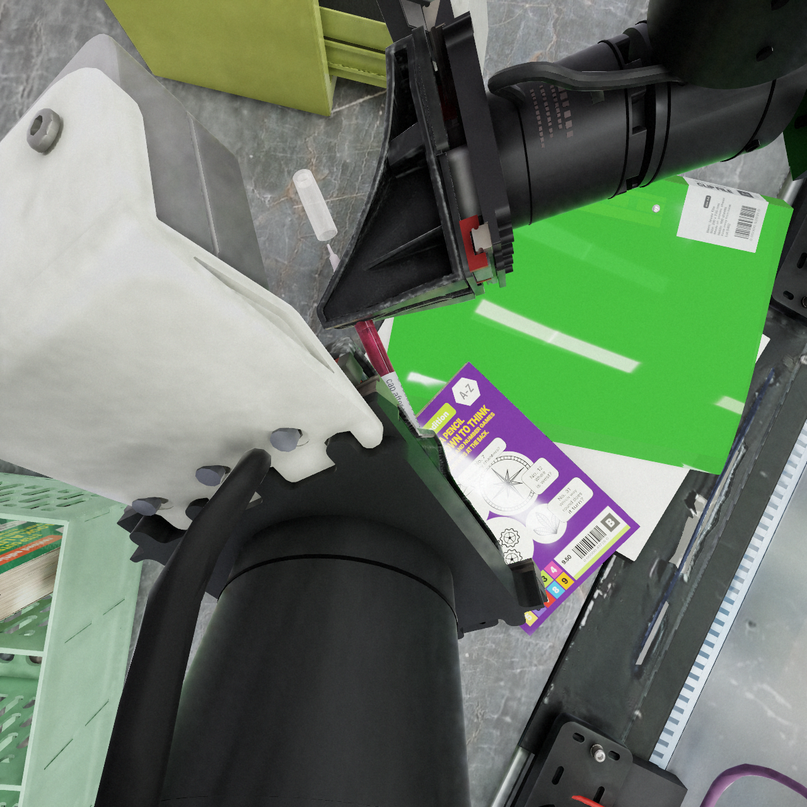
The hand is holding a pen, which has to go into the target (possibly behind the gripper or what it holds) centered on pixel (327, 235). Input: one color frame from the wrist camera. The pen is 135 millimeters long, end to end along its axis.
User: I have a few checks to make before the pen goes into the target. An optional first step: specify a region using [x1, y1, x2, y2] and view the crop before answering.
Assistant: [270, 210, 370, 310]
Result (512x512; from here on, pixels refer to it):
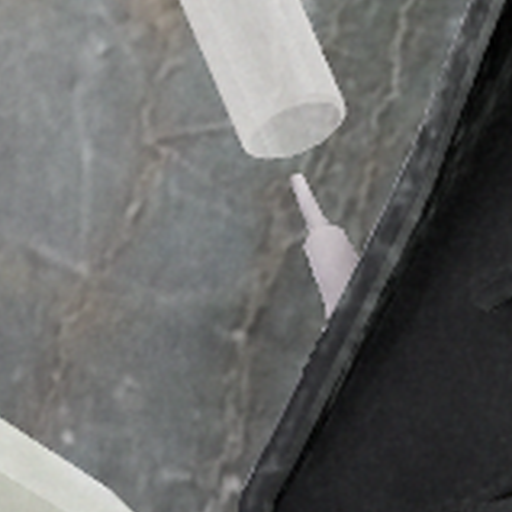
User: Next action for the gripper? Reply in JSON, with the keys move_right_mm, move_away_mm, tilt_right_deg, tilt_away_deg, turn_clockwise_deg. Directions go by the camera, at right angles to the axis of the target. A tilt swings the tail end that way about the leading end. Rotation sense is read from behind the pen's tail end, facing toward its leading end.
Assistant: {"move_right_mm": 1.9, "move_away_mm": -1.0, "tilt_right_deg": -1, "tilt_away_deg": 1, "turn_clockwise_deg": 0}
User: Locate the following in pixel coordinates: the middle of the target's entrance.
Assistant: (295, 129)
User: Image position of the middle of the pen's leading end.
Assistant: (296, 177)
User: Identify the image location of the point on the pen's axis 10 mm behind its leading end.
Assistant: (335, 264)
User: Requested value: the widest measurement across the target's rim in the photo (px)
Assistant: 97
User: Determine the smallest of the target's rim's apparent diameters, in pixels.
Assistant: 46
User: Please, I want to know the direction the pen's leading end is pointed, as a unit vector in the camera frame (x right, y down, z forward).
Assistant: [-0.41, -0.91, 0.02]
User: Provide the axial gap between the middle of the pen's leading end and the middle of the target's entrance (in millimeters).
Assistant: 4
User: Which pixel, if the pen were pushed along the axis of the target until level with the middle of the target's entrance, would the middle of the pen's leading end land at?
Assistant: (280, 141)
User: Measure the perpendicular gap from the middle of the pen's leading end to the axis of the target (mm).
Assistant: 2
